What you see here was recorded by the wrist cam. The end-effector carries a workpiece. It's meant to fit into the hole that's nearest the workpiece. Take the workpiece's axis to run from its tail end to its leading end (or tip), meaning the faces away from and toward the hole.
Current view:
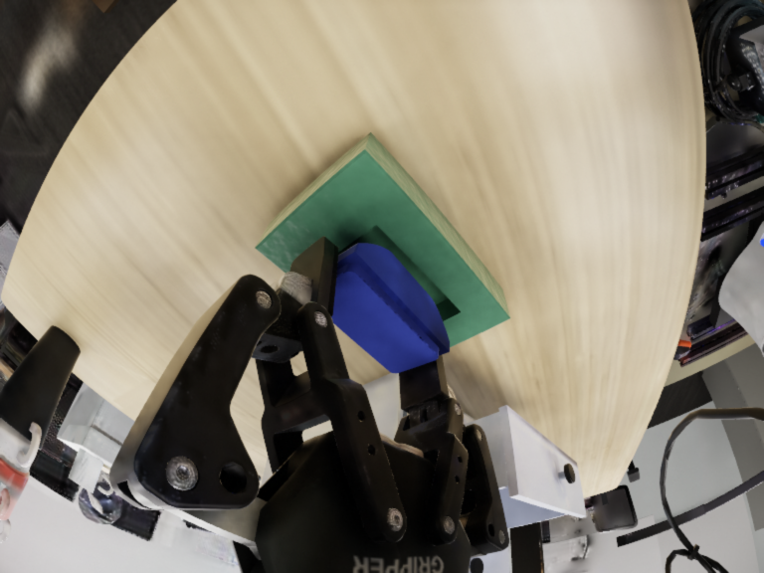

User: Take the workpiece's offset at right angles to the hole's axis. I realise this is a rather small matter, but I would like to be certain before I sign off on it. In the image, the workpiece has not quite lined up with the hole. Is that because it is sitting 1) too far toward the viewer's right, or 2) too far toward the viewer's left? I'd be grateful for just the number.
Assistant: 2
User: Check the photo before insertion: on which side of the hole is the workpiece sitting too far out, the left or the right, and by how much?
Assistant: The left, 5.4 mm
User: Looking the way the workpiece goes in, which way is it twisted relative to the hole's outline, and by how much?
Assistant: Clockwise, 2°
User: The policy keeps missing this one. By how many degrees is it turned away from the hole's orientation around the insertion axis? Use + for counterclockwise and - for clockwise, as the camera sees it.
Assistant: -2°
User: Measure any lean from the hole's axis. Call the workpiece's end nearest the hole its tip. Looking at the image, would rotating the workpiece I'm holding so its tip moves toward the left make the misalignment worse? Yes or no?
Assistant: No
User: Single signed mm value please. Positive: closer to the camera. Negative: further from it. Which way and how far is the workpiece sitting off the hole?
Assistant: 2.9
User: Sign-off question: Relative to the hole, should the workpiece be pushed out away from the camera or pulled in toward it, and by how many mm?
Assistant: Out away from the camera, 2.9 mm
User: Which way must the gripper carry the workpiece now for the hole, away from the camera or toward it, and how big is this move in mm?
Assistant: Away from the camera, 2.9 mm.
